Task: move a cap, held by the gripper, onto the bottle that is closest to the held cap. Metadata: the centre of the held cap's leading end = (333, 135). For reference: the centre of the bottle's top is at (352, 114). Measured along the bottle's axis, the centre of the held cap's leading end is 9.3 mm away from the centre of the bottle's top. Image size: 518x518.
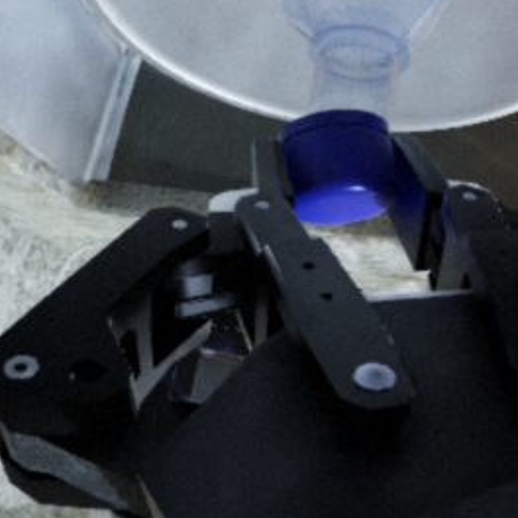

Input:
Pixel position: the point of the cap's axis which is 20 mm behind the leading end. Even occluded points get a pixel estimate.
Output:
(340, 203)
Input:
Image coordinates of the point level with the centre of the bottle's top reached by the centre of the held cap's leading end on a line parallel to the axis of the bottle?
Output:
(337, 106)
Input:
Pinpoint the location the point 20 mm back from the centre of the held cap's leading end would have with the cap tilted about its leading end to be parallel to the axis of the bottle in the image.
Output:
(323, 203)
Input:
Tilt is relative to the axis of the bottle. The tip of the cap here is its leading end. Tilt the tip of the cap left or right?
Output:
Right
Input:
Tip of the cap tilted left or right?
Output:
Left
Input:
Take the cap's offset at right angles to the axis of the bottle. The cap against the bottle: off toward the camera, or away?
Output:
toward the camera
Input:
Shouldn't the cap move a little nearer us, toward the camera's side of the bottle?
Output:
No
